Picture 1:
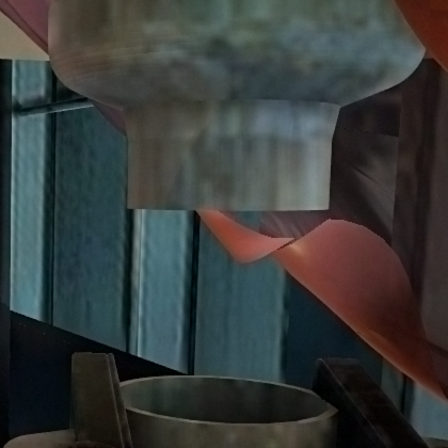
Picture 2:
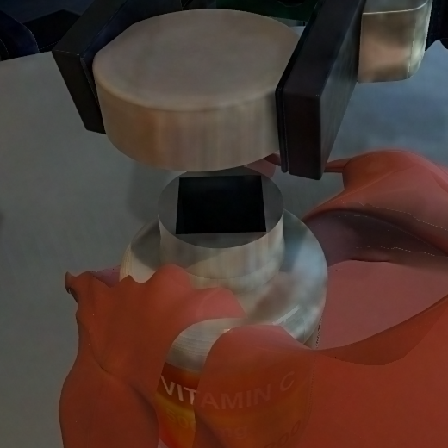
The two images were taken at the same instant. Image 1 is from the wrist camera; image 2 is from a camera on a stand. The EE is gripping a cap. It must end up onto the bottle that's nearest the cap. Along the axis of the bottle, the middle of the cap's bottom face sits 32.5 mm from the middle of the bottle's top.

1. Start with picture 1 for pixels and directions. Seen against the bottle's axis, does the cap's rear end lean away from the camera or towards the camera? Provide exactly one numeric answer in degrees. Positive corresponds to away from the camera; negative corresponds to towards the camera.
-1
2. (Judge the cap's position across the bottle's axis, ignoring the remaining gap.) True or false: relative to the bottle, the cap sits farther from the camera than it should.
True
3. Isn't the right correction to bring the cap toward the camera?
Yes
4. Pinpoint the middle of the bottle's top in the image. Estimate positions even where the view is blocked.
(226, 208)
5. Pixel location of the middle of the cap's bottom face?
(219, 397)
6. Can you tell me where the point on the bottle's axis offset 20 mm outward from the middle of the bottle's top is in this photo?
(222, 334)
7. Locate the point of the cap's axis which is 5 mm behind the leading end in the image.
(217, 426)
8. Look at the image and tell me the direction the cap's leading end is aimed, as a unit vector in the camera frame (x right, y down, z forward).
[0.02, -0.99, -0.14]
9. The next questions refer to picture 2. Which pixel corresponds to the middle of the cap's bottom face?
(204, 110)
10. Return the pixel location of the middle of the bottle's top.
(220, 203)
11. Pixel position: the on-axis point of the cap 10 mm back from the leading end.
(200, 64)
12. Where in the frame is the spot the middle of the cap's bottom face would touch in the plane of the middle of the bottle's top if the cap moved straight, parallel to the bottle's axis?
(211, 229)
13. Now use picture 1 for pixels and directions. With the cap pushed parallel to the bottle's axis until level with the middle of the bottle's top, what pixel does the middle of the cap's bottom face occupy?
(224, 207)
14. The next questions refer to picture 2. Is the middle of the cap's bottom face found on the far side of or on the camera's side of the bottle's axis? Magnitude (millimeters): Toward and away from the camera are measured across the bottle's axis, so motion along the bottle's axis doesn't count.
9.3 mm to the camera's side
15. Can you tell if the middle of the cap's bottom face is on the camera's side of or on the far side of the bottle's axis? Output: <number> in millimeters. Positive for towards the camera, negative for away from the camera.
9.3
